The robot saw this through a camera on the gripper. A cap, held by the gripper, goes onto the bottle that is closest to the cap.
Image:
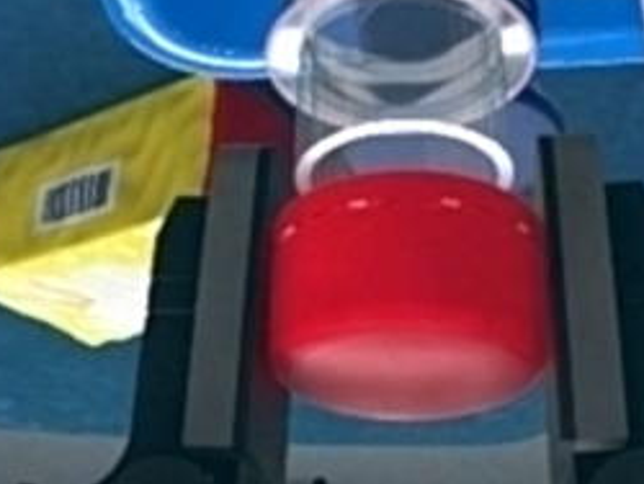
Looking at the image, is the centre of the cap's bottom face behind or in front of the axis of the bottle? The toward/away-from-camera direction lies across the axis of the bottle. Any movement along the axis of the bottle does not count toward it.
Behind
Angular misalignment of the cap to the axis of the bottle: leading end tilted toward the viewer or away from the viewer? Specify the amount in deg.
Away, 2 degrees
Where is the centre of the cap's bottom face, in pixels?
[408, 240]
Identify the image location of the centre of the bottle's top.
[404, 180]
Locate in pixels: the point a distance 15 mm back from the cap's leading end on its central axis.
[408, 362]
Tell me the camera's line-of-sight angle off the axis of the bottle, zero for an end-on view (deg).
60 degrees
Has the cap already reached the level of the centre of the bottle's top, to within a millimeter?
No
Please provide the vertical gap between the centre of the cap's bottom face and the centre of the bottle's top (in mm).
6.1 mm
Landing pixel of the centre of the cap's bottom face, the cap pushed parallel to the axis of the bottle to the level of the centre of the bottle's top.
[407, 193]
